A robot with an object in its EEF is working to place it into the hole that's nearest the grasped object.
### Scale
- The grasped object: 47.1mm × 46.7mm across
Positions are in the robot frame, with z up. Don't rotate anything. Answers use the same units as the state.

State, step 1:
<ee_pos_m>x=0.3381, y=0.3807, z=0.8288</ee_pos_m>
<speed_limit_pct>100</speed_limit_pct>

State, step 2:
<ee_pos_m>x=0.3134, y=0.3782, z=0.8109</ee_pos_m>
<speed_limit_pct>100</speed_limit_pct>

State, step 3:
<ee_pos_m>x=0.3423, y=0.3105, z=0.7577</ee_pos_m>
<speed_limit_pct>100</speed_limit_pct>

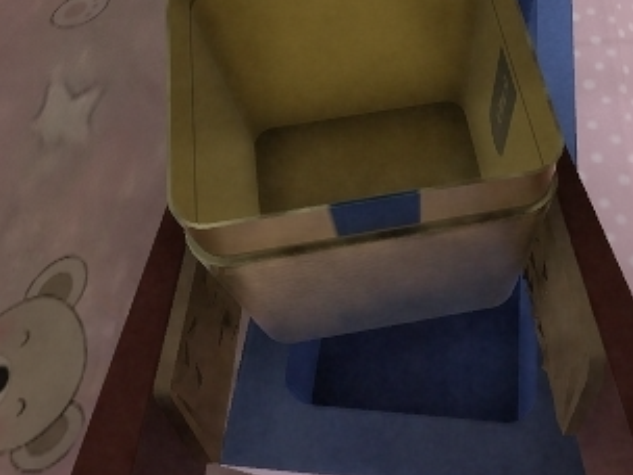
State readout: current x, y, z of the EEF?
x=0.3423, y=0.3105, z=0.7577
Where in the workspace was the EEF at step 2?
x=0.3134, y=0.3782, z=0.8109
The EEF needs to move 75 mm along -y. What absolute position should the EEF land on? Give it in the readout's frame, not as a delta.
x=0.3423, y=0.2355, z=0.7577
